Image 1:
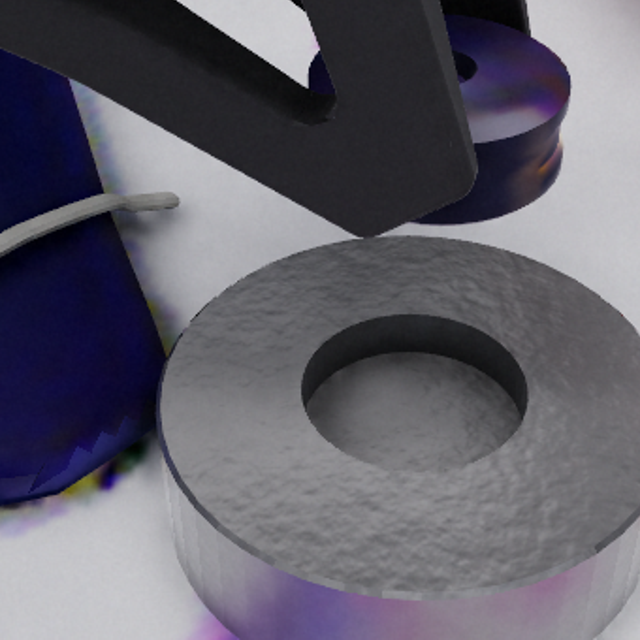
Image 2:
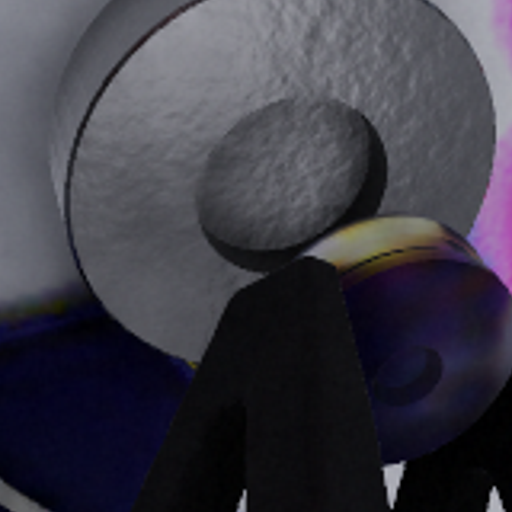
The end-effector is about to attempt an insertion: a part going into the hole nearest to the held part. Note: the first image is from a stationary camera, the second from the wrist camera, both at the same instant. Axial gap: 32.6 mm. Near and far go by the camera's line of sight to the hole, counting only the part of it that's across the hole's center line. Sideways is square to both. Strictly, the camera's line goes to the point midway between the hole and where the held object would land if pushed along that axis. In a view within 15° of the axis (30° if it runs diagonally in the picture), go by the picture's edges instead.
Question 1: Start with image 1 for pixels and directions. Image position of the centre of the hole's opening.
[414, 387]

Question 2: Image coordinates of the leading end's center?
[434, 158]

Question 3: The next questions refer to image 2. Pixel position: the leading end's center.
[370, 315]

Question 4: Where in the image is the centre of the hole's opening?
[294, 189]

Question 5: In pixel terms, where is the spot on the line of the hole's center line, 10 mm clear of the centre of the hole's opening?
[318, 225]

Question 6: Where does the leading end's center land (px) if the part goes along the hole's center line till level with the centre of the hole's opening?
[281, 180]

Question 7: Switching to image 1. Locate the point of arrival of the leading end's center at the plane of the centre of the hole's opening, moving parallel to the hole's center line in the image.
[423, 374]

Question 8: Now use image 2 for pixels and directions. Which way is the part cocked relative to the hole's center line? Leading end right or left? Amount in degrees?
1 degree right

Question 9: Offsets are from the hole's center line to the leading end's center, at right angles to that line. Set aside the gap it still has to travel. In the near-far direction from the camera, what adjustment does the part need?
Move it farther from the camera.

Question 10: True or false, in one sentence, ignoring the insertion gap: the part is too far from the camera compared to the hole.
False, it is not too far from the camera.
